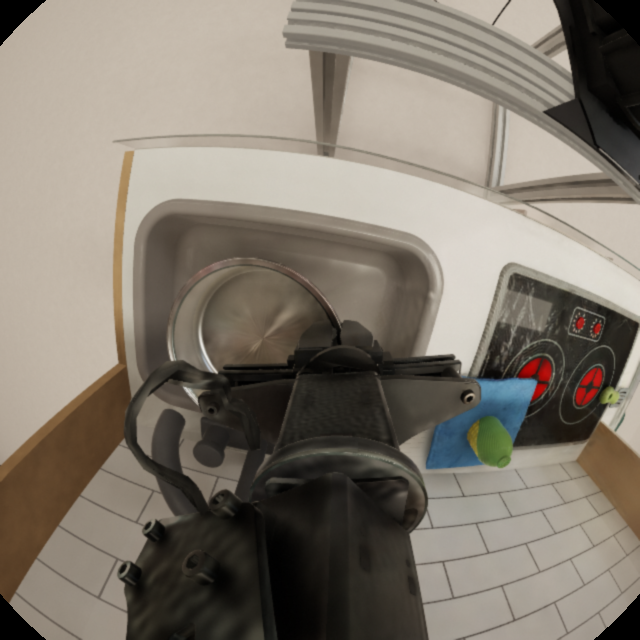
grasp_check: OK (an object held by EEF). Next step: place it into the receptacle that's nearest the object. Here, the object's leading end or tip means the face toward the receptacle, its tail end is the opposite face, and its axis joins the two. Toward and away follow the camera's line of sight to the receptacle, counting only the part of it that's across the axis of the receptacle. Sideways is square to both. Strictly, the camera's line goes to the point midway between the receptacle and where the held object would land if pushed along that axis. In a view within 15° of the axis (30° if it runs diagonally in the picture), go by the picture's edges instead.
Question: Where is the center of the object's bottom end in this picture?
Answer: (263, 338)
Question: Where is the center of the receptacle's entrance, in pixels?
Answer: (270, 333)
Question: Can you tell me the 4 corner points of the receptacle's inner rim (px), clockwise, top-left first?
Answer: (144, 209), (443, 254), (387, 436), (146, 391)
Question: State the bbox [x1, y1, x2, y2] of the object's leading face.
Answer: [198, 265, 336, 400]
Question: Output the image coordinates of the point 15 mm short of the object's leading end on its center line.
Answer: (256, 346)
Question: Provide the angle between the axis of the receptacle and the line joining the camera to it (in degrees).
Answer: 23
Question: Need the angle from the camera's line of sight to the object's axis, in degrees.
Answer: 24
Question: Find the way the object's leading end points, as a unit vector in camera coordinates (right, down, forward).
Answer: [0.08, -0.26, 0.96]
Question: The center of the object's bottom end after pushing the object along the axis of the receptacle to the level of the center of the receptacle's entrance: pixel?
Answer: (274, 316)
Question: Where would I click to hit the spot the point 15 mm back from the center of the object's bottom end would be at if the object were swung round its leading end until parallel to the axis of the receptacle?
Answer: (257, 348)
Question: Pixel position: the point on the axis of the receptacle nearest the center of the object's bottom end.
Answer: (258, 358)
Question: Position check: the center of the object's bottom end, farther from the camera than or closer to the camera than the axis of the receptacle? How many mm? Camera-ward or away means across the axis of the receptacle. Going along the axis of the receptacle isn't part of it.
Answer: 13.6 mm closer
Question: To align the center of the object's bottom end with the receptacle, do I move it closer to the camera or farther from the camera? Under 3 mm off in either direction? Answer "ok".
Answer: Farther
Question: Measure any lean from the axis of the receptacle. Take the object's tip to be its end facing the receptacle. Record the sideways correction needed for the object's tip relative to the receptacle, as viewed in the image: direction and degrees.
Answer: Left, 5°
